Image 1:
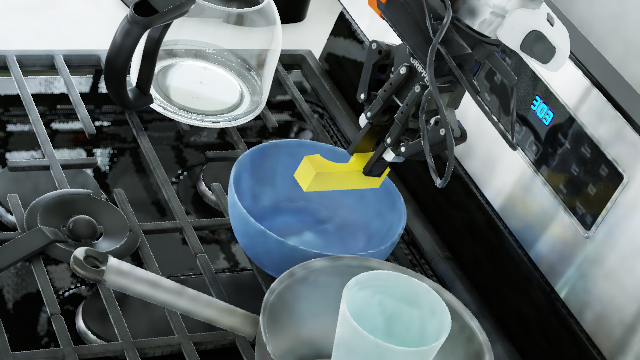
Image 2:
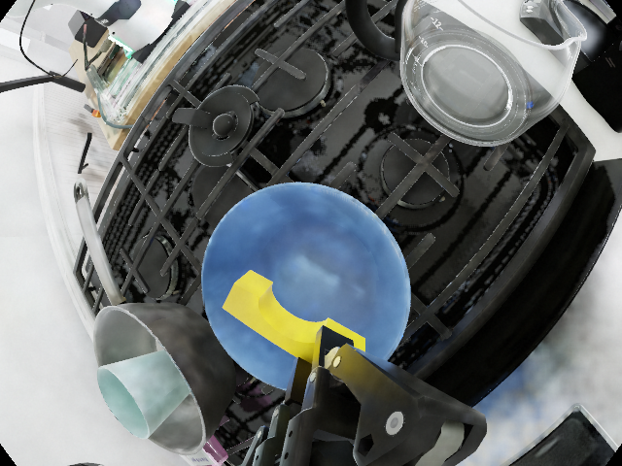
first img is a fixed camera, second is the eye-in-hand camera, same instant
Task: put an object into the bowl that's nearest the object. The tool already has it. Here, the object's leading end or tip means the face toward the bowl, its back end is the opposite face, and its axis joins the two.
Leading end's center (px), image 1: [335, 180]
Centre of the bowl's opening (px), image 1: [319, 194]
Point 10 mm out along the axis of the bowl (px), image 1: [322, 186]
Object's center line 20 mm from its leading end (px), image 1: [345, 165]
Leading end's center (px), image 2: [300, 316]
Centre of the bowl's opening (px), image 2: [292, 298]
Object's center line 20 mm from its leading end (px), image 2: [292, 332]
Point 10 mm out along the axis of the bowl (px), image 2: [287, 302]
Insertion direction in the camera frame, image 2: [0.26, -0.02, 0.97]
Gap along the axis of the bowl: 14.5 mm
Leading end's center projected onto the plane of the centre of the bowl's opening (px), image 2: [306, 310]
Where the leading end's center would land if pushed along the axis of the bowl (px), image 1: [331, 193]
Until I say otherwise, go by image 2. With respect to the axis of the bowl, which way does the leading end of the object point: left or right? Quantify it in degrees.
Left, 3.6 deg
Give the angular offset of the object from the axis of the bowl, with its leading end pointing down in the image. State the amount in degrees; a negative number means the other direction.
-10.2
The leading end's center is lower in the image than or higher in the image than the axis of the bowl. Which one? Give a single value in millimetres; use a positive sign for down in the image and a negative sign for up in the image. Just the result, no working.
8.1
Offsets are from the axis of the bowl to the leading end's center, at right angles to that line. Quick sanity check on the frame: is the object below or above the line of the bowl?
Below
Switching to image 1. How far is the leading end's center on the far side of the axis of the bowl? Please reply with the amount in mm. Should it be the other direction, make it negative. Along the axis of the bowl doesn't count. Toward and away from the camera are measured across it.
8.7
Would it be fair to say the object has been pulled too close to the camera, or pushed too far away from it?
pushed
